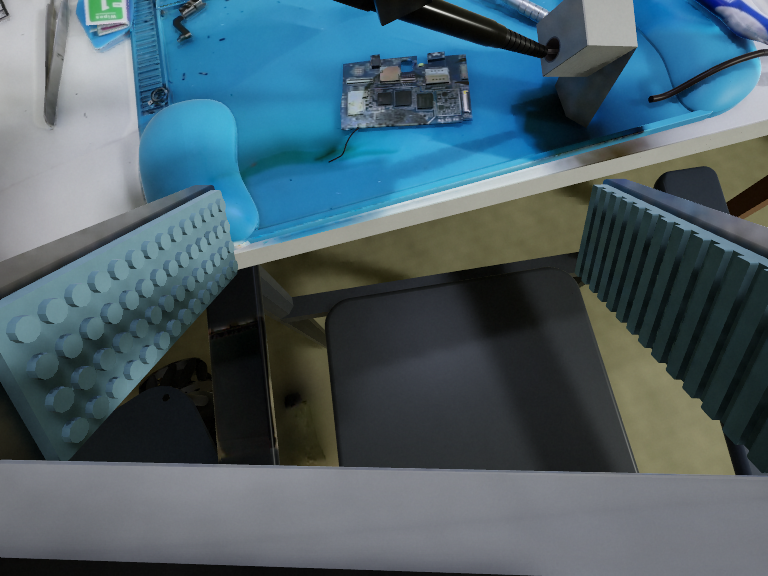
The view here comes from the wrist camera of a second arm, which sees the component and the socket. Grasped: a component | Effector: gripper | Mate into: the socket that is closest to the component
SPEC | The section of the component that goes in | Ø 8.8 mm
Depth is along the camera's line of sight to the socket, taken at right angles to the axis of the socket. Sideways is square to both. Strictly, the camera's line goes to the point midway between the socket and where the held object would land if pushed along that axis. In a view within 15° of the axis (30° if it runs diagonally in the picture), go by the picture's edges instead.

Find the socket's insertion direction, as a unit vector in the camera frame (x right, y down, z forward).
[0.93, -0.17, 0.32]
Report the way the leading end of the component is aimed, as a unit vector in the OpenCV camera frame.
[0.87, -0.06, 0.50]
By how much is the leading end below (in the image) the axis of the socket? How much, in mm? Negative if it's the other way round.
2
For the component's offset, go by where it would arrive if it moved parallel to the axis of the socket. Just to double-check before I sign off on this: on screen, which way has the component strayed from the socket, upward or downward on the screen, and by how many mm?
Downward, 2 mm
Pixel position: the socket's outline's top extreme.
(554, 37)
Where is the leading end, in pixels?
(544, 52)
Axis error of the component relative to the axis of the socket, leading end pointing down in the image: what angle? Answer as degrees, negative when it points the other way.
11
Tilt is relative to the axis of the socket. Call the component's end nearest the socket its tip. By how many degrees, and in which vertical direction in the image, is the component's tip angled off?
11° down
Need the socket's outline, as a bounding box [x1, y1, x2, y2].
[544, 38, 559, 61]
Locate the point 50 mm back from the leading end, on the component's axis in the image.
(479, 30)
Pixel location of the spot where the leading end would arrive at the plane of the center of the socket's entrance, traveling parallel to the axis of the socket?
(548, 52)
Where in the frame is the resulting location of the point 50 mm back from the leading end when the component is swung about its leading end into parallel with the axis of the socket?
(469, 51)
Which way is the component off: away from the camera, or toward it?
away
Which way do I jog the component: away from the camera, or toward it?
toward
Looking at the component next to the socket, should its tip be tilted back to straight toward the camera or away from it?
Its tip should be tilted back toward the camera.
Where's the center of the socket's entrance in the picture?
(552, 49)
